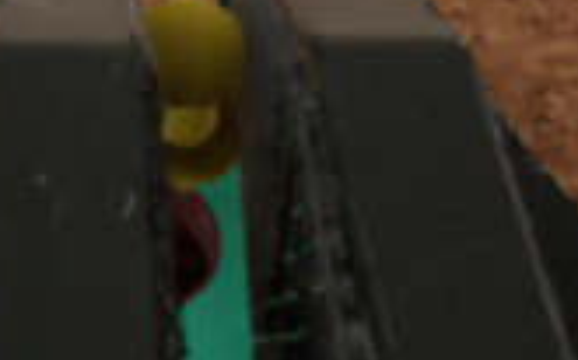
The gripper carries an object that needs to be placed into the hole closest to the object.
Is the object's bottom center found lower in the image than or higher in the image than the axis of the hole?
higher

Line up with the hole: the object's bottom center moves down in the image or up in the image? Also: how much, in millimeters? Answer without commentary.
down, 2.5 mm

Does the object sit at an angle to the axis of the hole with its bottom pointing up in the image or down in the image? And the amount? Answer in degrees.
down, 9.7°

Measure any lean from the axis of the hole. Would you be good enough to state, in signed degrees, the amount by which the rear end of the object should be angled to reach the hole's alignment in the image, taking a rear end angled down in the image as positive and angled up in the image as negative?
+9.7°
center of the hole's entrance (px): (154, 242)
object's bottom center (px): (182, 193)
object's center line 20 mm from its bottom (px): (187, 73)
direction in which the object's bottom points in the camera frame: [0.04, 0.56, 0.83]
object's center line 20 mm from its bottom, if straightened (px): (185, 128)
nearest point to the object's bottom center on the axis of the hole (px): (153, 230)
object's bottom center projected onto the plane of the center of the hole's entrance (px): (181, 206)
